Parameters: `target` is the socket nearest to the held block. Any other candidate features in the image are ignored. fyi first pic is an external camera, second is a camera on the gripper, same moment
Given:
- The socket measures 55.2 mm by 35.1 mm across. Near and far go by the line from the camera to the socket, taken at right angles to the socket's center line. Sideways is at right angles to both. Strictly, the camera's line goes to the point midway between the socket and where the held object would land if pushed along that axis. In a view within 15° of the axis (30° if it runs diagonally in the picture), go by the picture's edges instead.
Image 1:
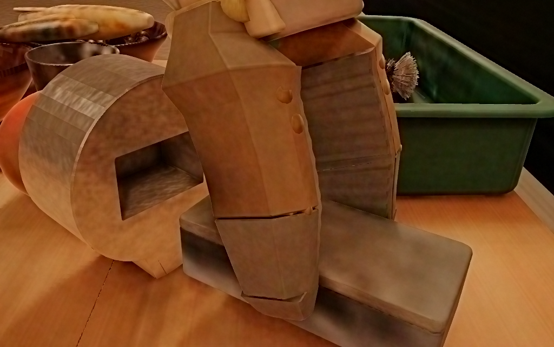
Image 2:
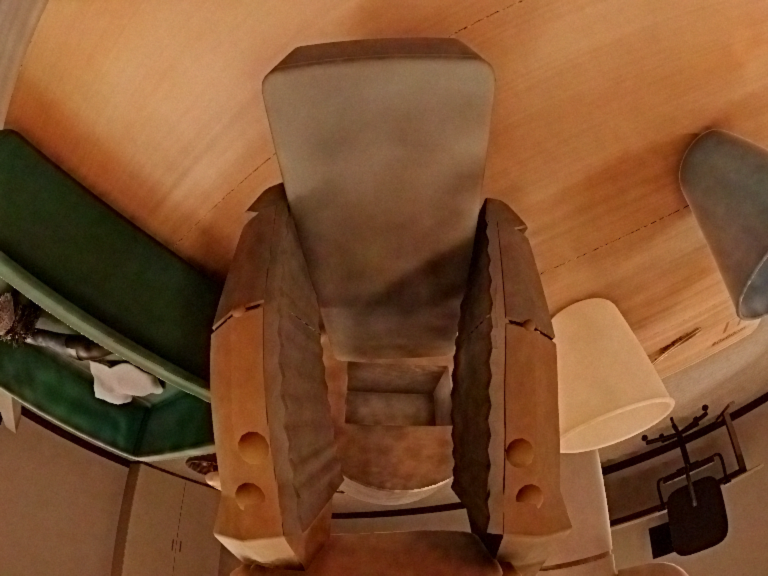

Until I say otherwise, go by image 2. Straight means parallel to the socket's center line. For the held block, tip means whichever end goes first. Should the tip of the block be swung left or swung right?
It should be swung left.

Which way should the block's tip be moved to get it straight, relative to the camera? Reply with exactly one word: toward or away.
toward

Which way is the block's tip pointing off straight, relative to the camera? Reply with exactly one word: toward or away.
away

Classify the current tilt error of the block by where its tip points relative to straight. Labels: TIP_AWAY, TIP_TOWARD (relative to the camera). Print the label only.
TIP_AWAY

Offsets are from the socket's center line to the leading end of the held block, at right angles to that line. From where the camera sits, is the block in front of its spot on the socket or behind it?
behind

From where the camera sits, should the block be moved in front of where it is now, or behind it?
in front

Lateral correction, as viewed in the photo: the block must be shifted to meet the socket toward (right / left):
Right

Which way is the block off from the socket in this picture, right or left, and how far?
Left, 11.3 mm
